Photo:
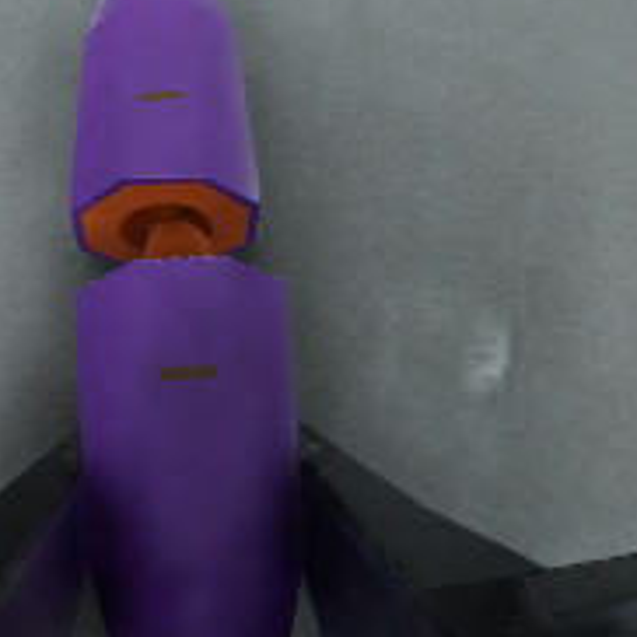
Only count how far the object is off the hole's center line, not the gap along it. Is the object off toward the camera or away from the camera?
toward the camera
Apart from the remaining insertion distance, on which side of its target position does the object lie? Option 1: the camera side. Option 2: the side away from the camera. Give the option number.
1
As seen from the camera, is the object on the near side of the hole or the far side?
near
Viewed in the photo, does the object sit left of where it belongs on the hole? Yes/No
No
